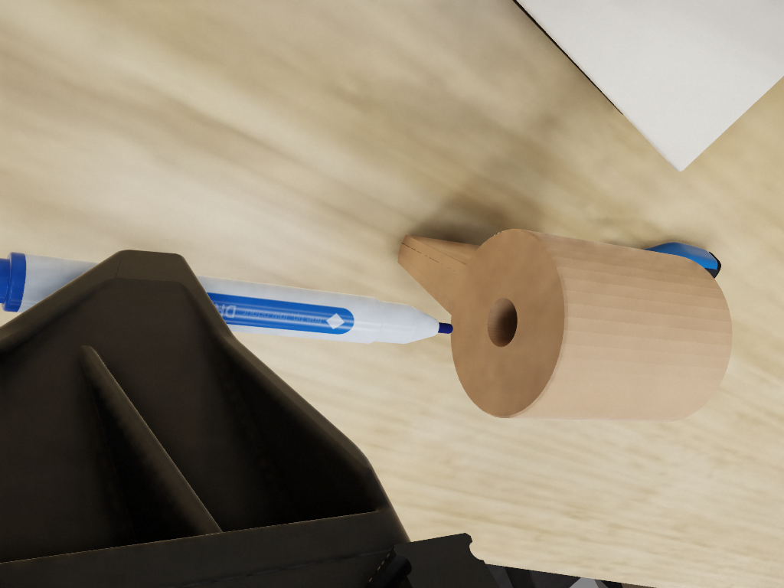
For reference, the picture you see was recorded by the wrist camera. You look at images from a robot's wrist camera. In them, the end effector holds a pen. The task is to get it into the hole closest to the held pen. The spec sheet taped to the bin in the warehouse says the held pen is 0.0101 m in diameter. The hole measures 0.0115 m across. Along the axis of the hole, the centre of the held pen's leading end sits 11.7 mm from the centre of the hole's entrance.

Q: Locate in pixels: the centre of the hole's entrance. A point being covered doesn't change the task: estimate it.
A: (501, 322)
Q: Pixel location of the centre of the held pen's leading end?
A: (451, 329)
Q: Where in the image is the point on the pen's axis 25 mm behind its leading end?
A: (358, 319)
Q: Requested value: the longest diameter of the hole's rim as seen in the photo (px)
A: 49
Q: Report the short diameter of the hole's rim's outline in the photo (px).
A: 30
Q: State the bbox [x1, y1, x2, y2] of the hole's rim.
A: [487, 297, 517, 347]
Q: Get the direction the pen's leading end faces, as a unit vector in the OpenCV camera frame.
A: [0.83, 0.11, 0.54]
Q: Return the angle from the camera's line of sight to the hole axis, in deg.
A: 53
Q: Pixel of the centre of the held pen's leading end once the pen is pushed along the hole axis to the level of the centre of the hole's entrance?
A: (492, 332)
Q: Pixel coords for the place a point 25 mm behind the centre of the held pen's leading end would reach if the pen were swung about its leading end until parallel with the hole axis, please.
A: (354, 320)
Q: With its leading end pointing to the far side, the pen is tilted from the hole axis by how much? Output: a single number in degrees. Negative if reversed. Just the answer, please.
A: 4
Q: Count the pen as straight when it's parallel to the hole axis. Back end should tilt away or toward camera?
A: away
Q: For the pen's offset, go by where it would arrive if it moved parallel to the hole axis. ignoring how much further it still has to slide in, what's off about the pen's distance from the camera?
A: it's too far
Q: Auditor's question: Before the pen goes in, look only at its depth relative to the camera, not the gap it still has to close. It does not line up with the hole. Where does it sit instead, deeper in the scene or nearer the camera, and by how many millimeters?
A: Deeper in the scene, 3.3 mm
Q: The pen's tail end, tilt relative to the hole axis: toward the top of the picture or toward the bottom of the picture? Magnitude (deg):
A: 1 degree up
